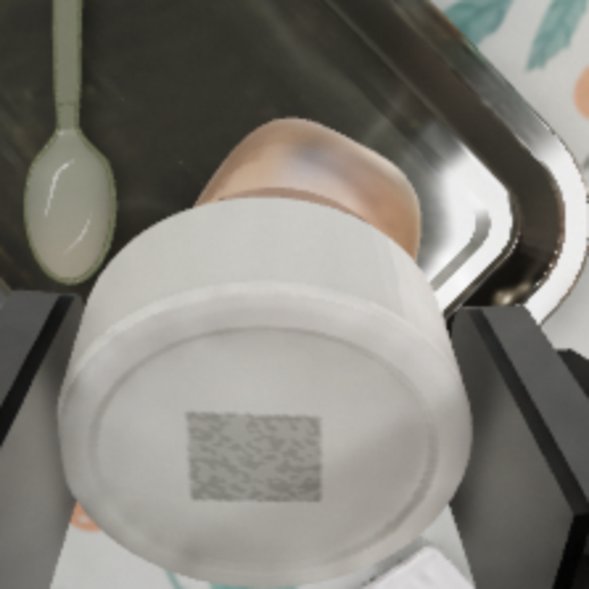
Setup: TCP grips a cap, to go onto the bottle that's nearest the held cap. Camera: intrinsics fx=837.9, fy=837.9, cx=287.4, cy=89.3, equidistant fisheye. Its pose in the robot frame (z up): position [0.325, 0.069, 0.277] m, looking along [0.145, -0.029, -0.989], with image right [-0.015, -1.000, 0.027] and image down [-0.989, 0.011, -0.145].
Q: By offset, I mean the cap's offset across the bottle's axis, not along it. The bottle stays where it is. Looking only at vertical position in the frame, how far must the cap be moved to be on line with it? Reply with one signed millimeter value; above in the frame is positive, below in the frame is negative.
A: +1.6 mm

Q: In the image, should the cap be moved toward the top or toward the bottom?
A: Top

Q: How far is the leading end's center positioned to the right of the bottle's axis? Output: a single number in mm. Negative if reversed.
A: -1.7

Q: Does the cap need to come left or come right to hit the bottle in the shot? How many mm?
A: Right, 1.7 mm

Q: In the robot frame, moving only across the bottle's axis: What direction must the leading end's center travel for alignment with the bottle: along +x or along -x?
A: +x

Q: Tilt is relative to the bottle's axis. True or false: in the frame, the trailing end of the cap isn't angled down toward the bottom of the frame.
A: False

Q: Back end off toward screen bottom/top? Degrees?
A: Toward screen bottom, 27°

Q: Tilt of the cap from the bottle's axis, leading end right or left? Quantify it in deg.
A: 0°

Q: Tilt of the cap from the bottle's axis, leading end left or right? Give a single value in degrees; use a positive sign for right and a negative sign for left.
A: 0

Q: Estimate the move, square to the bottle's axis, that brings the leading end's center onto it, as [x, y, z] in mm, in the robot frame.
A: [1.5, -1.7, 0.0]

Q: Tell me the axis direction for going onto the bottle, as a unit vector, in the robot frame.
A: [0.00, 0.00, -1.00]

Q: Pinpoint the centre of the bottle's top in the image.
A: [275, 326]

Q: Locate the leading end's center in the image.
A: [262, 358]

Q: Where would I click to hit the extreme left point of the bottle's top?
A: [135, 324]

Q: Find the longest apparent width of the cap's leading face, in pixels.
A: 363 px

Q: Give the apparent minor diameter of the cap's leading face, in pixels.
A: 289 px

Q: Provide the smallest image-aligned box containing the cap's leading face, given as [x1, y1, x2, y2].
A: [81, 195, 443, 485]

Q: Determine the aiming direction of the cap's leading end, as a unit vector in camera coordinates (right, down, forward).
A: [-0.03, -0.32, 0.95]

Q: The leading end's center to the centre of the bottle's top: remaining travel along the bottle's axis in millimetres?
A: Hard to tell when looking along the axis: about 6 to 18 mm. A look from the side would help.

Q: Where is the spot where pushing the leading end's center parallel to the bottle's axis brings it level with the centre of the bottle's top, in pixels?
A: [263, 337]
